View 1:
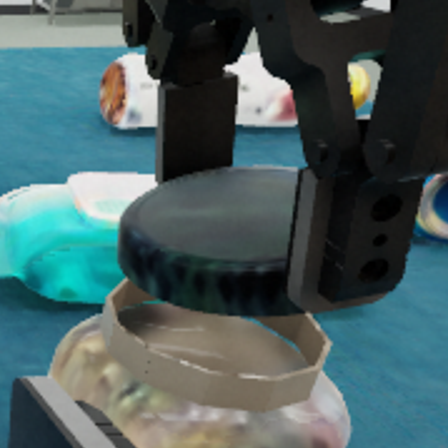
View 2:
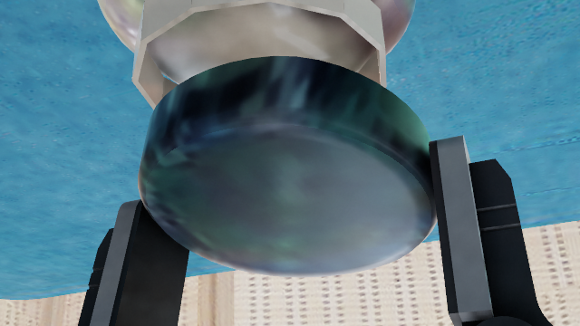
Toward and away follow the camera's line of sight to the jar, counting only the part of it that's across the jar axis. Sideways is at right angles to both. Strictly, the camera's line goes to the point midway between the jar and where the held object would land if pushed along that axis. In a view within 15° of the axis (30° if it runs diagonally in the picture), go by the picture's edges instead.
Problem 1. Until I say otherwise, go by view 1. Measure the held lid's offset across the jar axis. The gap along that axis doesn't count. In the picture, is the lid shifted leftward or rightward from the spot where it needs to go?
It's shifted rightward.
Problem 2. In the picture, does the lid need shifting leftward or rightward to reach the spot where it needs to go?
It needs shifting leftward.
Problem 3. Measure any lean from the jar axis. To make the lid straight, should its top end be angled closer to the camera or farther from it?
It should be angled farther from the camera.
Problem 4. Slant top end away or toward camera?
away
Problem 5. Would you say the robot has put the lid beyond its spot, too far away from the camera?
Yes
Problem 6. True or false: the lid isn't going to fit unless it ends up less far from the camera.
True
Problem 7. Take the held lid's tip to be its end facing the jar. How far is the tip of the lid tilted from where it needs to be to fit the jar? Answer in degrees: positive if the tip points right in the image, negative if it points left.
+9°
